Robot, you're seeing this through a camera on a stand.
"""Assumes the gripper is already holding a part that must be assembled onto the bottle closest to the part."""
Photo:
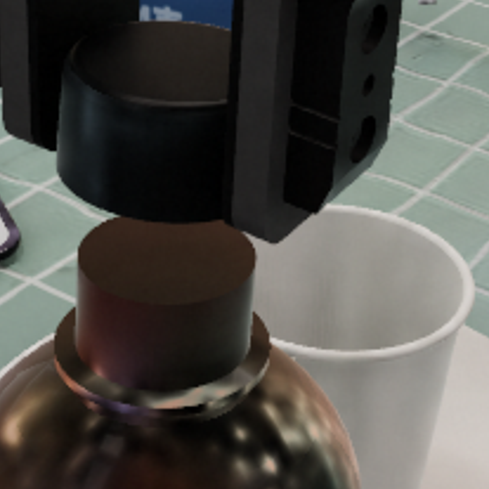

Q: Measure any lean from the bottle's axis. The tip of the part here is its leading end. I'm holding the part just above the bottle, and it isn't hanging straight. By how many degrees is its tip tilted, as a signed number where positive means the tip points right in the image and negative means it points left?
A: -2°
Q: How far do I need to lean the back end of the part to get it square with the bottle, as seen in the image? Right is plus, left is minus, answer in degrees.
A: -2°
